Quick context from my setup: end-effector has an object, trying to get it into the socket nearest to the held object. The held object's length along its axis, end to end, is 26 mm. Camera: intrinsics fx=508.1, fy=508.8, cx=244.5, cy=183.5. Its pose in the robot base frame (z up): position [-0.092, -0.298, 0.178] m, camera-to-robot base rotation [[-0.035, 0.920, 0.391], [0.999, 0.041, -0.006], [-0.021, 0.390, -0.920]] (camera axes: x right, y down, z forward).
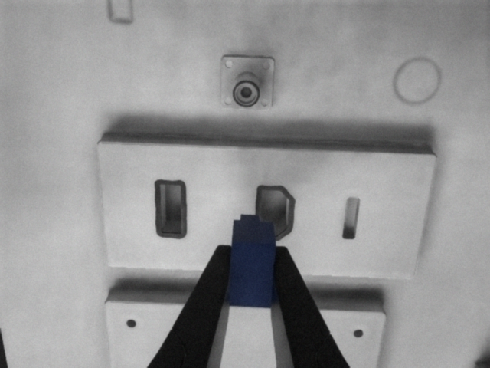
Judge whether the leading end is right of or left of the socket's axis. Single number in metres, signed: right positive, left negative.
-0.0081
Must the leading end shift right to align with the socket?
yes
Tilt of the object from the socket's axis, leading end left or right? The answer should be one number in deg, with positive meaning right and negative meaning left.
-1
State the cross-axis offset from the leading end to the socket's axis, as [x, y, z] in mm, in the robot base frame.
[-2.5, 8.0, 0.0]
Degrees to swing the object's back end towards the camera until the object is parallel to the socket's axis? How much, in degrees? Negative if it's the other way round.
-4
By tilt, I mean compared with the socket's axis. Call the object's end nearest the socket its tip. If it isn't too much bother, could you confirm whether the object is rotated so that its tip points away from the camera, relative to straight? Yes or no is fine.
Yes
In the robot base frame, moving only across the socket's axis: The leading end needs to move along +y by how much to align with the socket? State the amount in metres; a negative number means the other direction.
0.0080
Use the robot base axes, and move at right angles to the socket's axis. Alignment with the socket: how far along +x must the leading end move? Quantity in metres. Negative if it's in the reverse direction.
-0.0025
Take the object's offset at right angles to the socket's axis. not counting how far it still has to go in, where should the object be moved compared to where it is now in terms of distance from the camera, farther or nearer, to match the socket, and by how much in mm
nearer, 1.9 mm
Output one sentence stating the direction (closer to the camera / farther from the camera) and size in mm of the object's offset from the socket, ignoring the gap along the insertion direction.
The object is 1.9 mm farther from the camera.
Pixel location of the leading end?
(251, 237)
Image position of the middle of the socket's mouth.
(274, 214)
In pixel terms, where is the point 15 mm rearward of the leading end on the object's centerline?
(251, 257)
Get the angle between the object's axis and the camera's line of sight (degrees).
25
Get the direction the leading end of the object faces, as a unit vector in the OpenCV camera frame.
[0.01, -0.32, 0.95]
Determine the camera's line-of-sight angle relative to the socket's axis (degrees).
26
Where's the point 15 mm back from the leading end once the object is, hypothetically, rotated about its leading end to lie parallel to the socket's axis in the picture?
(251, 260)
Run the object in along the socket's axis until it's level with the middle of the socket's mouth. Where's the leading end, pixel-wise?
(252, 219)
